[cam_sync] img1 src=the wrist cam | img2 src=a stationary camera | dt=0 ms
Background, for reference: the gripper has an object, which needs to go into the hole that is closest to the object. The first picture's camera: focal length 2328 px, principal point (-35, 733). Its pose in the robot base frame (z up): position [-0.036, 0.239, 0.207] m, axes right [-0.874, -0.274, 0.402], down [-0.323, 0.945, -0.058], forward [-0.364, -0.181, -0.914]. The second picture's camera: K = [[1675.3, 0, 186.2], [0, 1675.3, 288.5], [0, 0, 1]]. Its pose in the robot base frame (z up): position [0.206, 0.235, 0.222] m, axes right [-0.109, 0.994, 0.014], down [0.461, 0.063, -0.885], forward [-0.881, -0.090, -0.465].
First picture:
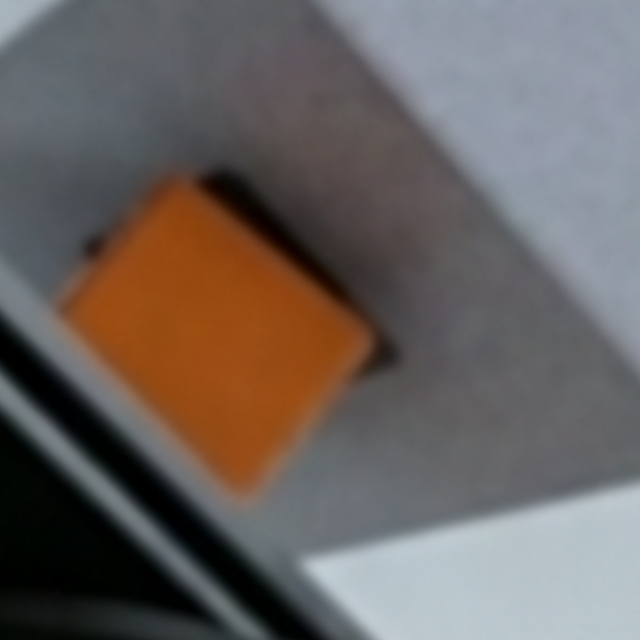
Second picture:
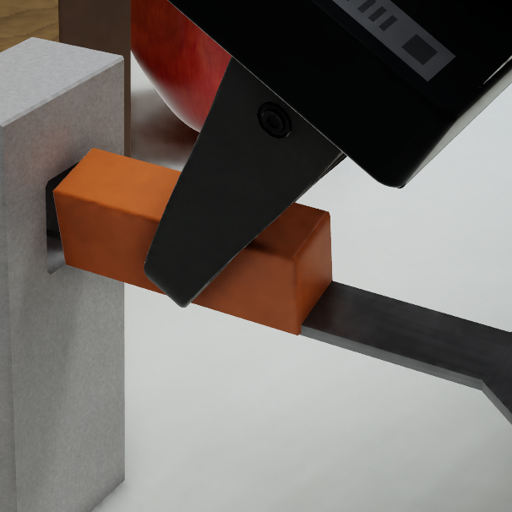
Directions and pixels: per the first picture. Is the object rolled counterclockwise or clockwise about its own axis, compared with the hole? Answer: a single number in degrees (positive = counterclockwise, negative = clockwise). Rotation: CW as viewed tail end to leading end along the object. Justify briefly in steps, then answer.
Across its leading end, its midline runs from (134, 228) to (329, 388)
Matched to the hole, that would run from (147, 217) to (314, 397)
So it's rolled about 15° counterclockwise
So: 15
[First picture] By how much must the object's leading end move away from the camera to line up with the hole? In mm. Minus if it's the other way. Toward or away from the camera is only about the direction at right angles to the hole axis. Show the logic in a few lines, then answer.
The first picture: leading end at (232, 308), hole at (235, 301)
The second picture: leading end at (77, 205), hole at (69, 215)
Let g be the gap along the axis, d the offset away from the first picture's camera, and s the offset to the right in the first picture
s ≈ 0.2 mm
In the first picture it looks 0.5 mm out along the axis: 0.86 g + 0.5 d = 0.5
In the second picture it looks -2.2 mm across the axis (down is positive): 0.72 d - 0.69 s = -2.2
Solving: g = 2.2 mm, d = -2.9 mm
So: 2.9
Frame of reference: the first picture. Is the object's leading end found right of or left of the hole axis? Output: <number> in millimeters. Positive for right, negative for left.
0.2
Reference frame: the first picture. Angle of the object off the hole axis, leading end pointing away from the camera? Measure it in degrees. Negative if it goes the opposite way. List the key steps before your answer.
If it were straight, the object would be seen about 60° from end-on
It's seen about 62° from end-on
Its tail end leans 62 - 60 = 2° farther from the camera, so its leading end points closer to the camera
So: -2
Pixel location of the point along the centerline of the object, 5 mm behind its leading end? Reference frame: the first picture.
(186, 364)
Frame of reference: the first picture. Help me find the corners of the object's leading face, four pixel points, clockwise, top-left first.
(178, 159), (385, 330), (279, 439), (96, 289)
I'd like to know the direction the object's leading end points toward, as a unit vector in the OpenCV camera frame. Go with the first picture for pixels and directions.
[0.60, -0.75, 0.28]
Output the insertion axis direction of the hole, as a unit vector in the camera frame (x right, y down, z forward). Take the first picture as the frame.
[0.59, -0.74, 0.31]
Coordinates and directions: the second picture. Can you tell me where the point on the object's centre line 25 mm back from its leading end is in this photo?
(185, 237)
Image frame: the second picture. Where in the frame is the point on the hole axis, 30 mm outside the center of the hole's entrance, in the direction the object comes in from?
(198, 248)
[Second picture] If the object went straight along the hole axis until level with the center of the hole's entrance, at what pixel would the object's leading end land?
(67, 203)
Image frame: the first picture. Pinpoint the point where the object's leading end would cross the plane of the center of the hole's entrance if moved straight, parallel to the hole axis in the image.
(252, 284)
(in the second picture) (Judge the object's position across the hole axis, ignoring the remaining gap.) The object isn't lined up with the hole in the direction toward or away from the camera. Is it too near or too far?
Too near
